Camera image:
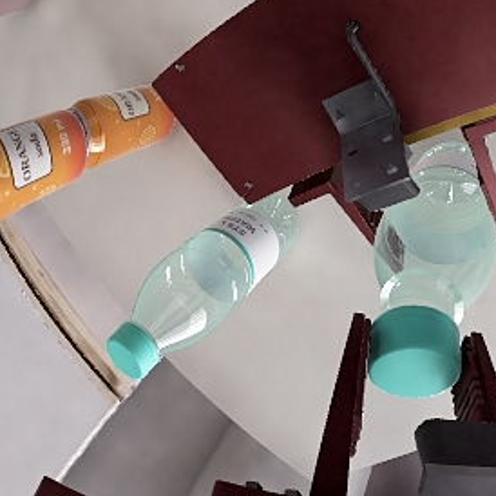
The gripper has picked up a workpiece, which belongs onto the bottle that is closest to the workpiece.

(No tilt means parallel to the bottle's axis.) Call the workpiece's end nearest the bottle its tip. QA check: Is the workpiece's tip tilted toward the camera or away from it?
The tip is tilted 10° toward the camera.
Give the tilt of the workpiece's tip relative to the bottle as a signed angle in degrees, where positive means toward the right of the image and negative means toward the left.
-11°
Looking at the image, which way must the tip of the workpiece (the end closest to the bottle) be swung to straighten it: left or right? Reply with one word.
right
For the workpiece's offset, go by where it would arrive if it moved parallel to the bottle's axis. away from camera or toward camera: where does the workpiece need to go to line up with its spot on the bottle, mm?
toward camera, 2.4 mm
